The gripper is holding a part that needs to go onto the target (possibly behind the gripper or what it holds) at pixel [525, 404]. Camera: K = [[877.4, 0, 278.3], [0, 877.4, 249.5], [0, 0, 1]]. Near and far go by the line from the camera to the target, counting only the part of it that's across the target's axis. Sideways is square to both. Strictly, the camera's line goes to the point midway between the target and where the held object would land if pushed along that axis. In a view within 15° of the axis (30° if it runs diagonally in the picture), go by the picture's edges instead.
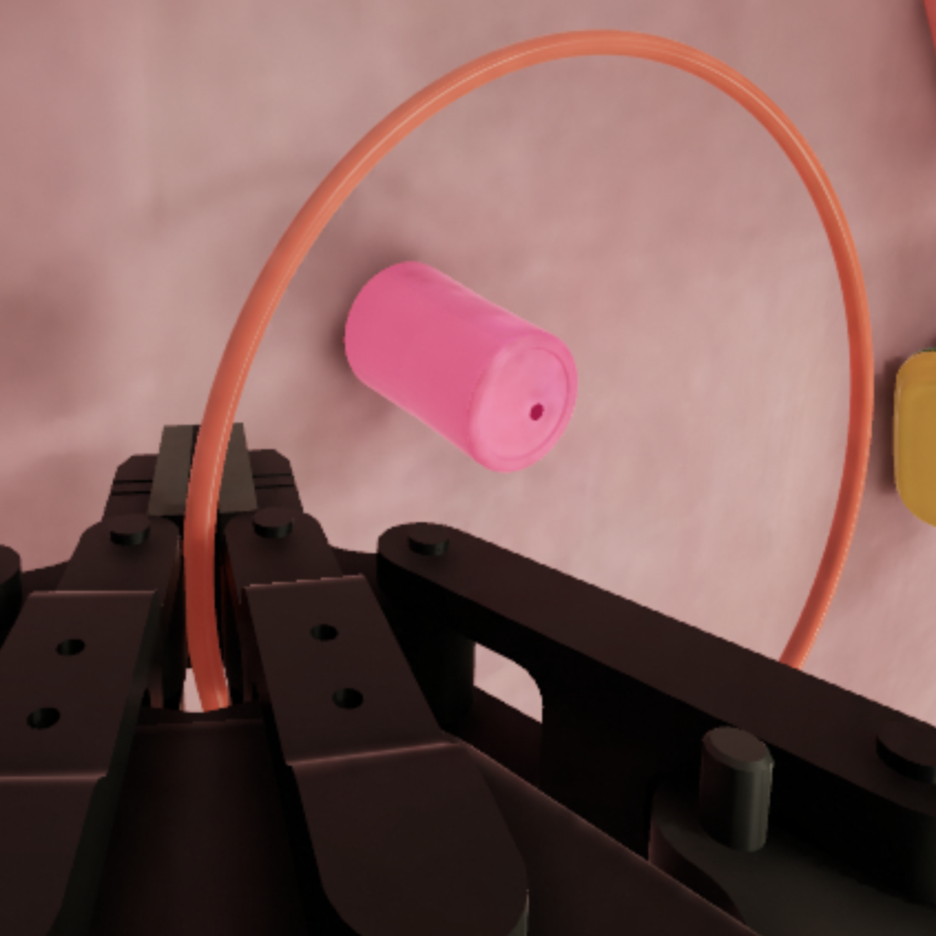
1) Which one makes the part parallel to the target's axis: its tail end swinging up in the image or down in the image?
down
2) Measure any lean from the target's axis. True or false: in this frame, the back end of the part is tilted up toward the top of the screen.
True
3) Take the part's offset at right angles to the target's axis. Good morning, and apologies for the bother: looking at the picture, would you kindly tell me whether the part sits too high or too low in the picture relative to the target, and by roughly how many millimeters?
Too low, by 6 mm
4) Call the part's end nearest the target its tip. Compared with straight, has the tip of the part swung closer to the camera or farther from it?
farther
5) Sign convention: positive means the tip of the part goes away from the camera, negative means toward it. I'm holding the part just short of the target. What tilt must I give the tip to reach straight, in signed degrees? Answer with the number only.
-4.8
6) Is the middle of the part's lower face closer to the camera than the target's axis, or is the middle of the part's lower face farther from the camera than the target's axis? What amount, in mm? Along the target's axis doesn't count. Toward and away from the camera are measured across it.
0 mm
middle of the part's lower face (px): (592, 477)
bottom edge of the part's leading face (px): (409, 908)
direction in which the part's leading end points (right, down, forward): [-0.45, -0.09, 0.89]
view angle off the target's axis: 49.2 degrees
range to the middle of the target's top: 17.1 cm
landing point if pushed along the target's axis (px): (510, 431)
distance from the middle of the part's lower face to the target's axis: 6 mm
